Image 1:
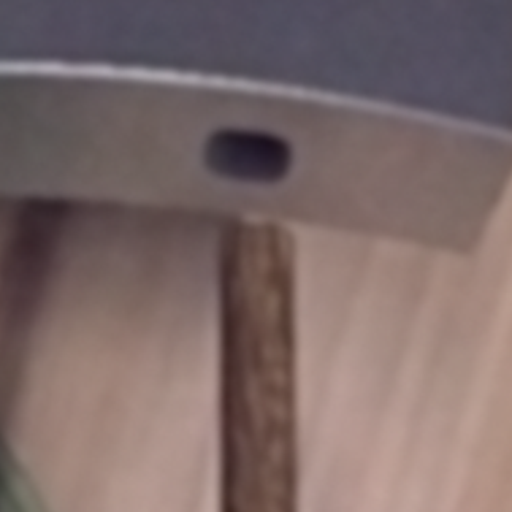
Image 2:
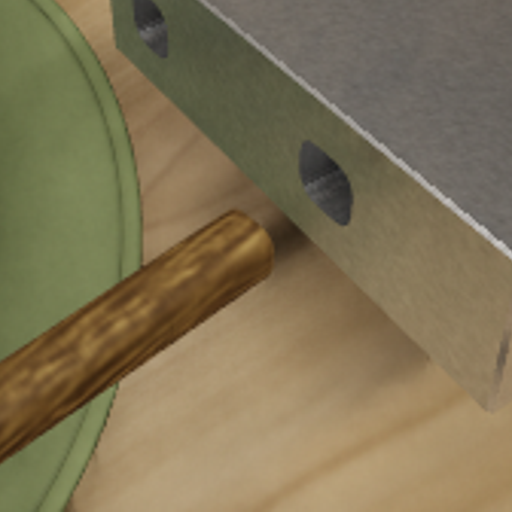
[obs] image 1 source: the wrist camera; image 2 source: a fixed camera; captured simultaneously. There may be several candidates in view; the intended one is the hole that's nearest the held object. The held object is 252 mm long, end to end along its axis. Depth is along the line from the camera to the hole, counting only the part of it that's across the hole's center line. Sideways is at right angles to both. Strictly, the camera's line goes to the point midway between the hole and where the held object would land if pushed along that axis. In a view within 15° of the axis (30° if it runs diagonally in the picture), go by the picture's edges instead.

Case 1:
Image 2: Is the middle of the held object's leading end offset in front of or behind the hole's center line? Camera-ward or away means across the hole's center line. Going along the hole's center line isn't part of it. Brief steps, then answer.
Image 2: leading end at (253, 239), hole at (325, 183)
Image 1: leading end at (256, 239), hole at (247, 156)
Let g be the gap along the axis, d the offset away from image 2's camera, and s the offset downward in image 2
s ≈ 1.7 mm
In image 2 it looks 9.7 mm out along the axis: 0.88 g + 0.47 d = 9.7
In image 1 it looks 2.3 mm across the axis (right is positive): -0.58 d + 0.82 s = 2.3
Solving: g = 11.9 mm, d = -1.6 mm
So: In front
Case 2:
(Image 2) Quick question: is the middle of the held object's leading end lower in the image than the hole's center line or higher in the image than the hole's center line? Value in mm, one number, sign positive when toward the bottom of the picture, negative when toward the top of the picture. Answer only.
+1.7
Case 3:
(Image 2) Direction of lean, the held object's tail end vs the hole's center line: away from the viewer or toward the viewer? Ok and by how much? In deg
5° toward
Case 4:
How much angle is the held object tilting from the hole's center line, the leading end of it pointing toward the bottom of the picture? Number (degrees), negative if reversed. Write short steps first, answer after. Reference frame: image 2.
Leading end at (253, 239)
30 mm back along its center line: (20, 397)
If it were straight, that would be at (3, 375)
The difference has a component of 27.3 px toward the bottom of the picture
At about 10.8 px/mm, that's 27.3 / 10.8 = 2.5 mm
Its tail end leans asin(2.5 / 30) = 5° that way, so its leading end points toward the top of the picture
So: -5
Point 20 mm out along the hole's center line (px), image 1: (222, 299)
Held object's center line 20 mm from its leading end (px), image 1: (257, 399)
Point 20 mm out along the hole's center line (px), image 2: (178, 261)
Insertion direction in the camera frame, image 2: [0.85, -0.36, 0.39]
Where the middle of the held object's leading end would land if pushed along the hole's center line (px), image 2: (338, 193)
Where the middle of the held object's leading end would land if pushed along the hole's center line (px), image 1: (269, 157)
